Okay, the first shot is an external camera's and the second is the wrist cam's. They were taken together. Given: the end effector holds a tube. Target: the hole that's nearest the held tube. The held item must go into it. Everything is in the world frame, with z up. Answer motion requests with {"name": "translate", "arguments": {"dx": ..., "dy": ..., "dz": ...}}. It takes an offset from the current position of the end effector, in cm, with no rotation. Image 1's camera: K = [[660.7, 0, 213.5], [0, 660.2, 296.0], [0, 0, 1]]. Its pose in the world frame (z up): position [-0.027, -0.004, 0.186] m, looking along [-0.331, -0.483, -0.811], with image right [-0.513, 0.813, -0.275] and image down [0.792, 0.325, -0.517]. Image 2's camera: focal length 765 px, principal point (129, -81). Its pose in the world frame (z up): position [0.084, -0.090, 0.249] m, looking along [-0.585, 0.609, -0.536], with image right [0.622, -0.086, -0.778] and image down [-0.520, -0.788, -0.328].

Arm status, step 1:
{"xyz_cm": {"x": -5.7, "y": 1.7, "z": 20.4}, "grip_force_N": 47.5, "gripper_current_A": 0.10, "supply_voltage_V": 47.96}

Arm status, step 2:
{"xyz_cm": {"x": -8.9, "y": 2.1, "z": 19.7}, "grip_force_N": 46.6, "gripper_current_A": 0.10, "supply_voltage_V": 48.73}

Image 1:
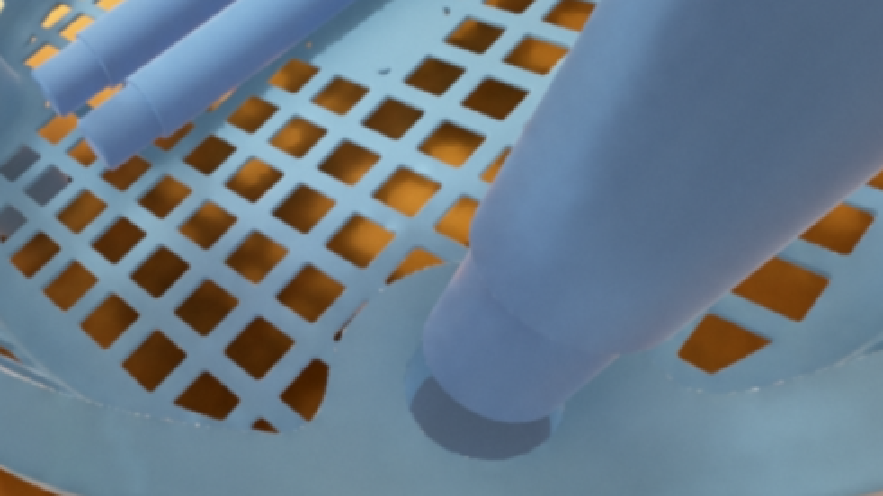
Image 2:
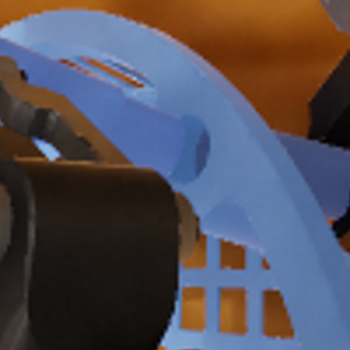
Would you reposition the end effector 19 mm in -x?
{"name": "translate", "arguments": {"dx": -1.9, "dy": 0.0, "dz": 0.0}}
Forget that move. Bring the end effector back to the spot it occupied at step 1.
{"name": "translate", "arguments": {"dx": 3.2, "dy": -0.4, "dz": 0.7}}
